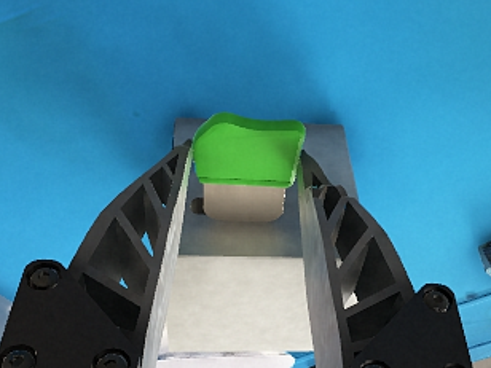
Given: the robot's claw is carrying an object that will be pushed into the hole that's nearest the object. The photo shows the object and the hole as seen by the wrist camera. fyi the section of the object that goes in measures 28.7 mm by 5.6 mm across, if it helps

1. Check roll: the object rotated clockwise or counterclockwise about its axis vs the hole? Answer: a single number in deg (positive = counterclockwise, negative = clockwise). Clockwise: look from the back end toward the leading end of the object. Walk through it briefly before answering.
Across its leading end, its midline runs from x=211, y=219 to x=273, y=222
Matched to the hole, that would run from x=211, y=220 to x=273, y=221
So it's rolled about 1° clockwise
=> -1
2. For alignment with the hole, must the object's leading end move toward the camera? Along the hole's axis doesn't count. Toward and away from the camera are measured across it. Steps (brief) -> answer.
Leading end at x=242, y=220, hole at x=237, y=206
Gap along the axis ≈ 0.5 mm
Pushed straight in, it lands at x=242, y=222
Its miss has a component of 14.8 px toward the camera
Scale that way ≈ 2.13 px/mm
Offset = 14.8 / 2.13 = 6.9 mm
=> no
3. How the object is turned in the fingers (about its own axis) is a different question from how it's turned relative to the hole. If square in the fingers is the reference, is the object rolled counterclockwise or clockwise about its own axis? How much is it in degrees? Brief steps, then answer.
Across its leading end, its midline runs from x=211, y=219 to x=273, y=222
Square in the fingers, that would run from x=211, y=219 to x=273, y=222
So it's rolled about 0°
=> 0°
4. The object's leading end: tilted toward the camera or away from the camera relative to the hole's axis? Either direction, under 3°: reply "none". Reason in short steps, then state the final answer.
Leading end at x=242, y=220
30 mm back along its center line: x=246, y=163
If it were straight, that would be at x=246, y=146
The difference has a component of 14.5 px toward the camera
At about 2.23 px/mm, that's 14.5 / 2.23 = 6.5 mm
Its back end leans asin(6.5 / 30) = 13° that way, so its leading end points away from the camera
=> away
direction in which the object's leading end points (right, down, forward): [-0.11, 0.49, 0.87]
